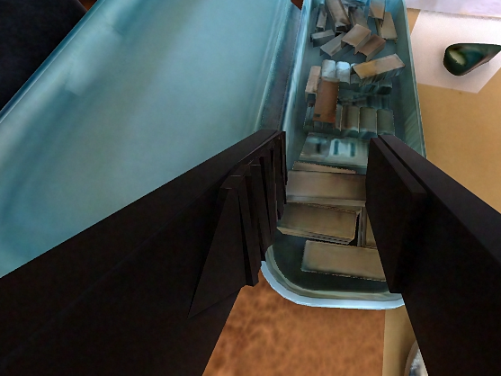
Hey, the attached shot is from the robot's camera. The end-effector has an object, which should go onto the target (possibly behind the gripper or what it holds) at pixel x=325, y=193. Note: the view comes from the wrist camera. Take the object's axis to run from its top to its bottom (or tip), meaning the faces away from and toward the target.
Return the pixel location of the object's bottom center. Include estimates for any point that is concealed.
(326, 191)
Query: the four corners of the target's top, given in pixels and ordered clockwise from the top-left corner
(291, 174), (364, 186), (361, 212), (284, 199)
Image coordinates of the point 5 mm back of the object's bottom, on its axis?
(326, 186)
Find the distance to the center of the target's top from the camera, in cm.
9.2 cm
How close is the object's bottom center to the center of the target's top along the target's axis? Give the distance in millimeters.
1.3 mm
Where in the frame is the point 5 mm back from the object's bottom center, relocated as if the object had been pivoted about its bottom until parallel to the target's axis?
(327, 187)
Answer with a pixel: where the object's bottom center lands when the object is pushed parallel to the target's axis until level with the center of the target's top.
(326, 192)
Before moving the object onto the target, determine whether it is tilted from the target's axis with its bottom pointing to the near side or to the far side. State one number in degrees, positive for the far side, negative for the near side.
-5.3
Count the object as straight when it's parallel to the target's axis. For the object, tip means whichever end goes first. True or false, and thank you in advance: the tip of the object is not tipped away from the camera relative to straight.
True
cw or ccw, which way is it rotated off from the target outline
ccw
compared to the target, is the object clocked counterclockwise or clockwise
counterclockwise
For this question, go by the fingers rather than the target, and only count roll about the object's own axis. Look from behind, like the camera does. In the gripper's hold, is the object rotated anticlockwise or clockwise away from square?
It's rotated clockwise by 1.6 degrees.
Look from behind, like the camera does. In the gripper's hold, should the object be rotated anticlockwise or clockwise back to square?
It should be rotated anticlockwise by 1.6 degrees.
